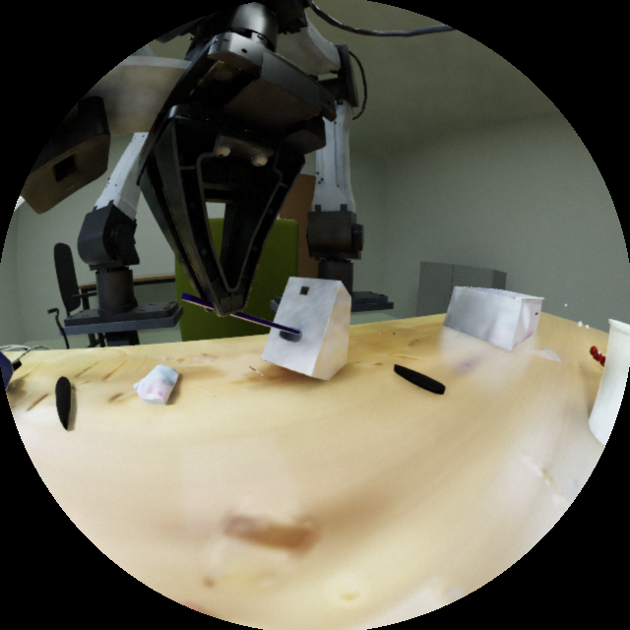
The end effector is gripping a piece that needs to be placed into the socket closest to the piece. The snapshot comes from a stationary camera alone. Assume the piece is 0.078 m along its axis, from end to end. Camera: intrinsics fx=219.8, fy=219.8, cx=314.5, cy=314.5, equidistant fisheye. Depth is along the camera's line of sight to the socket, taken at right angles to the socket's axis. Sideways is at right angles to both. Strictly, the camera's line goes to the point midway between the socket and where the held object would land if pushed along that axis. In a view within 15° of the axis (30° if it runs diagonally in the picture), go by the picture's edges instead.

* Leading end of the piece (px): (296, 332)
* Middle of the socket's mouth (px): (289, 334)
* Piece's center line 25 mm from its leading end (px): (268, 323)
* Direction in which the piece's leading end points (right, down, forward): [0.57, 0.25, 0.78]
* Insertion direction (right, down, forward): [0.41, 0.35, 0.84]
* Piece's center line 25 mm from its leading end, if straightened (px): (274, 319)
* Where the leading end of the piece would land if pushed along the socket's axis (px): (296, 332)
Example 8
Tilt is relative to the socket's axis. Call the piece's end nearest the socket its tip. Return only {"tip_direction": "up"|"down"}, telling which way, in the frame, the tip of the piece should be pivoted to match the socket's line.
{"tip_direction": "down"}
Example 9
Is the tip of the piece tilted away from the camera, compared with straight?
No
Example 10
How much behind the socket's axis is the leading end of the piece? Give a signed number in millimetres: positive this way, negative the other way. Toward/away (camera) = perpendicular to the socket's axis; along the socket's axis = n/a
-4
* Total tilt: 11°
